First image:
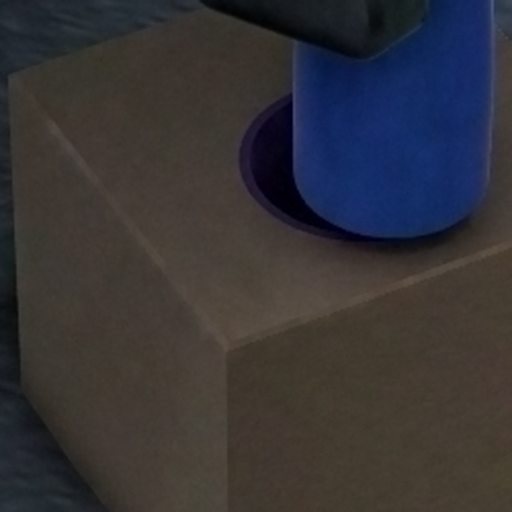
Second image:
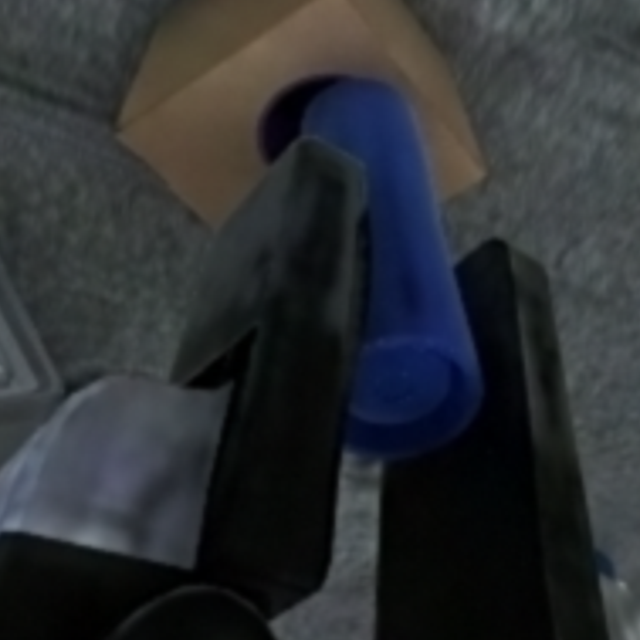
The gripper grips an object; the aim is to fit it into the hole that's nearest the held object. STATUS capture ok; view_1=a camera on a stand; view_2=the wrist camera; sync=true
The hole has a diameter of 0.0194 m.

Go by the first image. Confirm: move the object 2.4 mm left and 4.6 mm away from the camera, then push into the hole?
Yes. It's already straight, so go ahead.

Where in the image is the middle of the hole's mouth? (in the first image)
(362, 159)

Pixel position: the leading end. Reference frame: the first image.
(391, 173)

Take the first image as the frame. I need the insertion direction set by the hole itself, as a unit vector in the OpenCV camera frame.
[-0.06, 0.71, 0.70]

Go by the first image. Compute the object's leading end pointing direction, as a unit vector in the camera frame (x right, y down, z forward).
[-0.07, 0.70, 0.71]

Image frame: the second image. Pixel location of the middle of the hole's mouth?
(328, 136)

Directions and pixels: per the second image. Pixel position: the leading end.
(358, 128)

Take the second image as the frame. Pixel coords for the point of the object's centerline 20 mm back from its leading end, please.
(371, 219)

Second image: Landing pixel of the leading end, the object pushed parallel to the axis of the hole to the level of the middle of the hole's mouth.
(357, 118)

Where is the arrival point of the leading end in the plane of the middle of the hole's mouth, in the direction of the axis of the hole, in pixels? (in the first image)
(391, 195)
